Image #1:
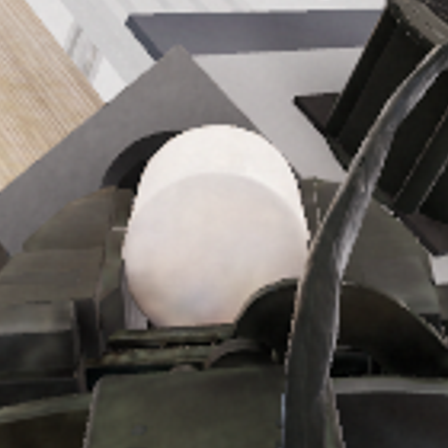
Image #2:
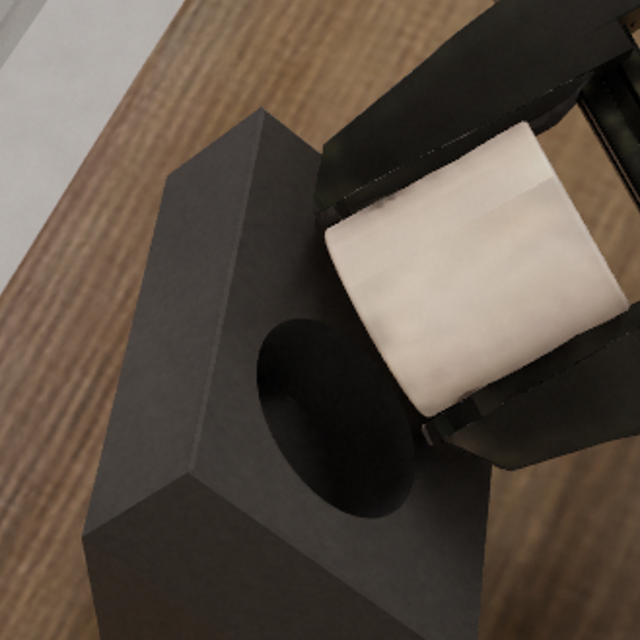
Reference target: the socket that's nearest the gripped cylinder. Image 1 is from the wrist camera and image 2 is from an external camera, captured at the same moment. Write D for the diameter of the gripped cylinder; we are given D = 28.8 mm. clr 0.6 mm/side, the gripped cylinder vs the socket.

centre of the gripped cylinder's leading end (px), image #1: (218, 203)
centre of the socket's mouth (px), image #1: (175, 206)
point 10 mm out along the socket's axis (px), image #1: (172, 195)
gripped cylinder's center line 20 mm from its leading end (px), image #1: (217, 239)
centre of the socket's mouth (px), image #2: (337, 416)
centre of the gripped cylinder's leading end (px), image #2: (375, 324)
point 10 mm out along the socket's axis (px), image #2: (389, 385)
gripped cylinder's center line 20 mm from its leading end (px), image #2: (506, 252)
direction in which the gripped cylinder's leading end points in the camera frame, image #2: [-0.86, 0.48, 0.16]
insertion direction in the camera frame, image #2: [-0.65, 0.46, 0.61]
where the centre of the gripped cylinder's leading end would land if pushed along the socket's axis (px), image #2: (317, 361)
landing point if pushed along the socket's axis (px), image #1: (218, 215)

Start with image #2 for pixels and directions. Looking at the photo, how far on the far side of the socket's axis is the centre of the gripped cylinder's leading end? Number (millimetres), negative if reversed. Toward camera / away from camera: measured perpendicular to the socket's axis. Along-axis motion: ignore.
2.8

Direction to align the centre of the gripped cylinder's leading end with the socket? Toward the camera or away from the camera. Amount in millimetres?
2.8 mm toward

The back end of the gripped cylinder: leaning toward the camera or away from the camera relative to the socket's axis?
away

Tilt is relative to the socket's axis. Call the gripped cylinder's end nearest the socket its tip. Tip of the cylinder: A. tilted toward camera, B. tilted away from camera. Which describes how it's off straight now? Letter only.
A

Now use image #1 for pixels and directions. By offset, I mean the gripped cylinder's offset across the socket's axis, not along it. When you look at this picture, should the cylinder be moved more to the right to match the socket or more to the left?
left

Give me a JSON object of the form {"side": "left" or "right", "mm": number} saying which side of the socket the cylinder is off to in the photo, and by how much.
{"side": "right", "mm": 8.2}
